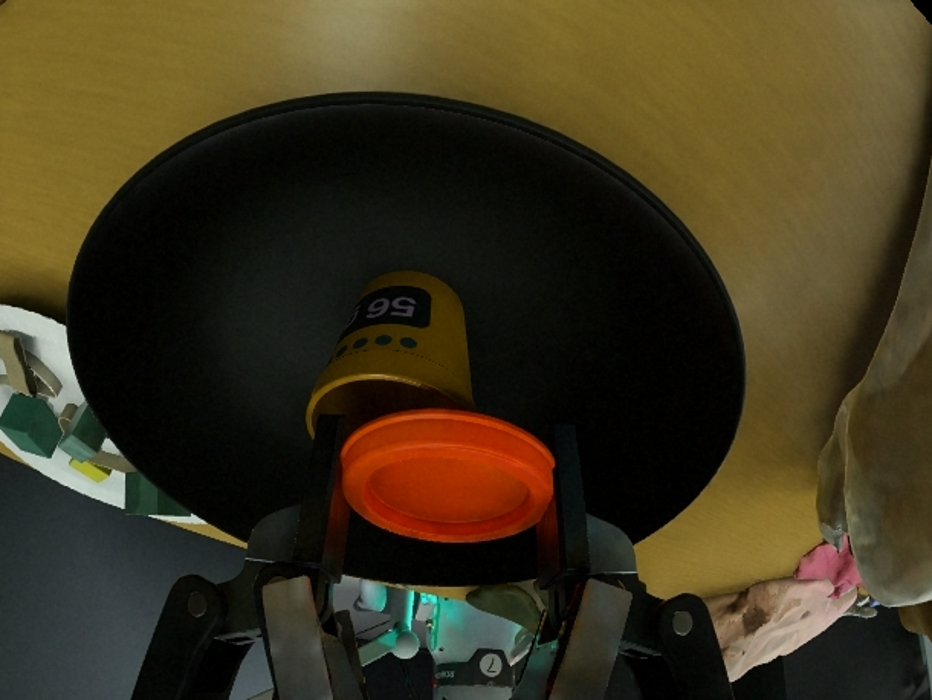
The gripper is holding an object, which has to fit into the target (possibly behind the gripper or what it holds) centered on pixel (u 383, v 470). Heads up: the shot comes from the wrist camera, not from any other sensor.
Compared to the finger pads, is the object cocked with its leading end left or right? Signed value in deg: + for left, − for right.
-2
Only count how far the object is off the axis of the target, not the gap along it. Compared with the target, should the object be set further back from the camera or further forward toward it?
Further back
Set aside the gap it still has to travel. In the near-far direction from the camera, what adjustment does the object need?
Move it farther from the camera.
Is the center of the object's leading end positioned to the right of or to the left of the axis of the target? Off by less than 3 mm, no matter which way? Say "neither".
right
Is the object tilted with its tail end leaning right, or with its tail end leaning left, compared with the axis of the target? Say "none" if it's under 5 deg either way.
none
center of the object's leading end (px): [448, 473]
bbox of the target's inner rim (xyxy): [70, 103, 735, 576]
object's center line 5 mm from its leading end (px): [447, 492]
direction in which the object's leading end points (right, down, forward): [0.07, -0.81, 0.58]
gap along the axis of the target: 1.2 mm
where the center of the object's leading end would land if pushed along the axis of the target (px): [448, 469]
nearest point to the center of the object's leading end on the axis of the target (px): [382, 474]
